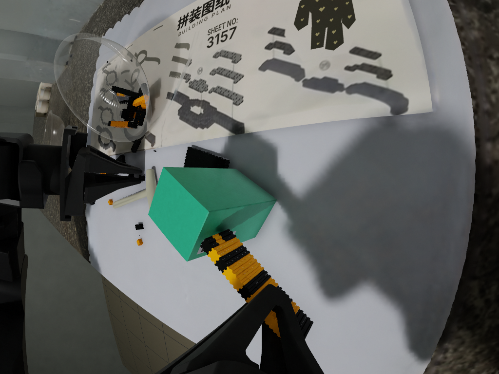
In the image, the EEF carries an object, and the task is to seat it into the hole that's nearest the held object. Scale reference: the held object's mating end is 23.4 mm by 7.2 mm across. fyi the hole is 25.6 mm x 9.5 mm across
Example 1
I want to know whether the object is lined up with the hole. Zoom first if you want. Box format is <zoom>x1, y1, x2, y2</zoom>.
<zoom>170, 160, 300, 290</zoom>
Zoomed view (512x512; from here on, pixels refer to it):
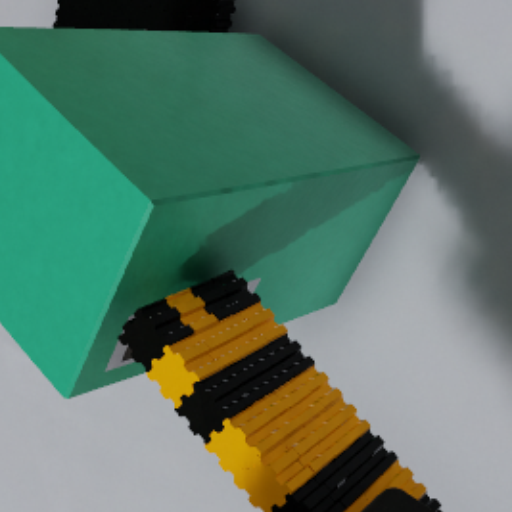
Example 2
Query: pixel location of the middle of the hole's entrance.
[186, 322]
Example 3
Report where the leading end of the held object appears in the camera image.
[176, 300]
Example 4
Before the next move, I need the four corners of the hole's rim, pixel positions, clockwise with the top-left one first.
[141, 317], [248, 285], [226, 327], [119, 362]
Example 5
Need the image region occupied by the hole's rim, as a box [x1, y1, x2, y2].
[119, 285, 248, 362]
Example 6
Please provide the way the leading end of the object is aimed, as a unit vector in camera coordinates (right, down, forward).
[-0.65, -0.71, 0.28]
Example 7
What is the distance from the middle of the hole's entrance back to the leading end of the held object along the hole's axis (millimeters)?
2
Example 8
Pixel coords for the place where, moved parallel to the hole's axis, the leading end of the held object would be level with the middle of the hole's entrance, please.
[166, 290]
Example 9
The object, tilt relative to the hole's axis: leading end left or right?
right
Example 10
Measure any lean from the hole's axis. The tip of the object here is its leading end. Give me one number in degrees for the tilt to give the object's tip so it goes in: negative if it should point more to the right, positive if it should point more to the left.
+6.5°
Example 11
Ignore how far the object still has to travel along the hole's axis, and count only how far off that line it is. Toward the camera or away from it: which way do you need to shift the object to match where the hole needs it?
Away
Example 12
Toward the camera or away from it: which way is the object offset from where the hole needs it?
Toward
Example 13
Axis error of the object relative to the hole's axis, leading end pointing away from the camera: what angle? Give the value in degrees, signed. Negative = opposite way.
-12.7
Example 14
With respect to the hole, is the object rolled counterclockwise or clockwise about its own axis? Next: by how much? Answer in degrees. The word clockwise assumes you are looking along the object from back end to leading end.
1.5 degrees clockwise
